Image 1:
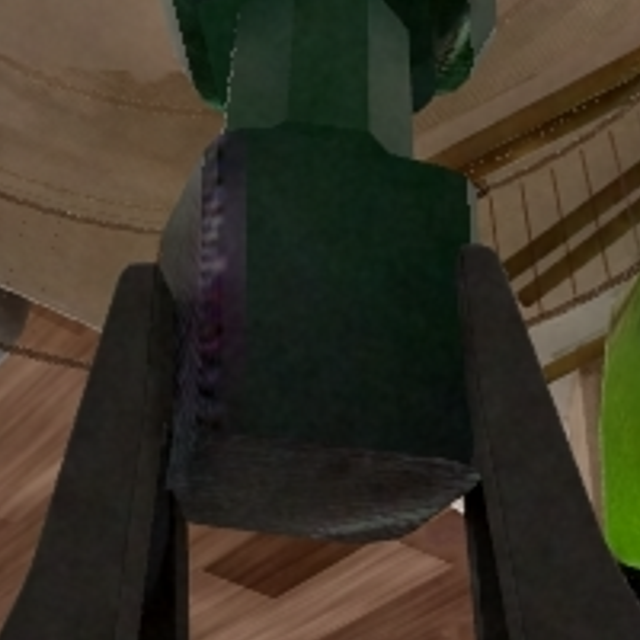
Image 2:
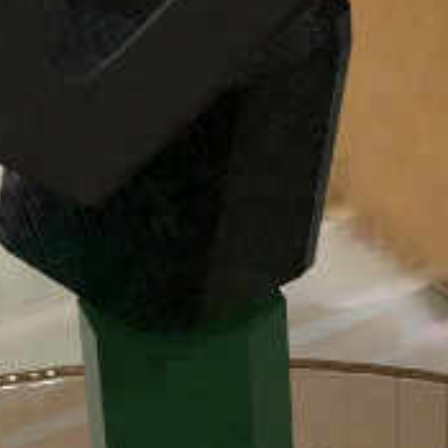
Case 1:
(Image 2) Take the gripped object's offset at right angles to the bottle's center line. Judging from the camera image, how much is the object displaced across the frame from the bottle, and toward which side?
3 mm toward the left
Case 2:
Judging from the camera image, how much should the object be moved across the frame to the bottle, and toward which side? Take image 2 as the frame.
3 mm toward the right
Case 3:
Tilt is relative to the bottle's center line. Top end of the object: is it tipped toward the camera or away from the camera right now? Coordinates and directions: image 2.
toward
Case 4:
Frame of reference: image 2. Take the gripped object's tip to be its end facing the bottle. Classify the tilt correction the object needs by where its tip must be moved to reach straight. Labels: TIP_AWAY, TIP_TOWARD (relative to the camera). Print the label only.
TIP_TOWARD
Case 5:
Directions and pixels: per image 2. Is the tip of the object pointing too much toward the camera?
No
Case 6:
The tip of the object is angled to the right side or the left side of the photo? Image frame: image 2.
It is angled to the left side.
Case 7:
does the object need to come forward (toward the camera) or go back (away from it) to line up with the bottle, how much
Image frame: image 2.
forward, 1 mm
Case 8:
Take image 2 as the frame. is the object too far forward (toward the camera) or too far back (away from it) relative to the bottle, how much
too far back, 1 mm
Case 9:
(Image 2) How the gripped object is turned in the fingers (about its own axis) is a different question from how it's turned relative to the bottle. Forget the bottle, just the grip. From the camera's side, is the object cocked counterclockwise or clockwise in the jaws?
clockwise
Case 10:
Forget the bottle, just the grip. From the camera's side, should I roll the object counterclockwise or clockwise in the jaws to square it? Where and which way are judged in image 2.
counterclockwise
